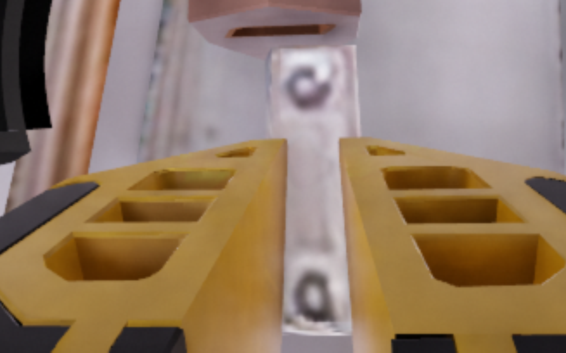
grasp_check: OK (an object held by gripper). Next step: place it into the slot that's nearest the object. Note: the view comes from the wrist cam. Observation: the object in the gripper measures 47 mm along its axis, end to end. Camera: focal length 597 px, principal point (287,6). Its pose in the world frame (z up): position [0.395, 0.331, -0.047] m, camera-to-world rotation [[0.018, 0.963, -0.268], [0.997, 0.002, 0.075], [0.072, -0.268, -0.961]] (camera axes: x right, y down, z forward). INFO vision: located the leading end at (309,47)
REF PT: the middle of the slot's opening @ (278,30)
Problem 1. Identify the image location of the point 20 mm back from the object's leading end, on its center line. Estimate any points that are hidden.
(312,159)
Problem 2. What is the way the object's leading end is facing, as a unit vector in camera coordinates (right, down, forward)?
[-0.02, -0.93, 0.36]
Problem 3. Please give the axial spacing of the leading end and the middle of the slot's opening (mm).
3
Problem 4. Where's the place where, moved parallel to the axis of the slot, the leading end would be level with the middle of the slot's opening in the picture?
(308,30)
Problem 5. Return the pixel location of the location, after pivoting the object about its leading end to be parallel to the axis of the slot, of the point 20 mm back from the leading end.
(312,160)
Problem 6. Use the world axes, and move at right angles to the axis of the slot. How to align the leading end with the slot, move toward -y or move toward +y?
-y
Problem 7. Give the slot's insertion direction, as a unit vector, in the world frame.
[-1.00, 0.00, 0.00]
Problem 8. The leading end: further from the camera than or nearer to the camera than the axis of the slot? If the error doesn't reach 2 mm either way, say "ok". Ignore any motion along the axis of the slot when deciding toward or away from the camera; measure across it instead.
ok
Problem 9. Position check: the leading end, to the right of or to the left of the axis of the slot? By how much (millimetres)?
6 mm right
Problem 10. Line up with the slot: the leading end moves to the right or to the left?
Left
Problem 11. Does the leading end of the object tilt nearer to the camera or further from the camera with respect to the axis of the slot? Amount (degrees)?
5.6 deg further
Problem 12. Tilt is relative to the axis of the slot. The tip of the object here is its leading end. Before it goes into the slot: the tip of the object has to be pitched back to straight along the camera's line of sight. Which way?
Toward the lens
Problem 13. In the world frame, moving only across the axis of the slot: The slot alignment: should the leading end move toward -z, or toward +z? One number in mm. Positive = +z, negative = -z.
0
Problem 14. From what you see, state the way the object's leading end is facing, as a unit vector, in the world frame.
[-1.00, 0.01, -0.10]
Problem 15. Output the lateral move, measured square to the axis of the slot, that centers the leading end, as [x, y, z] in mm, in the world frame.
[0.0, -5.6, -0.2]
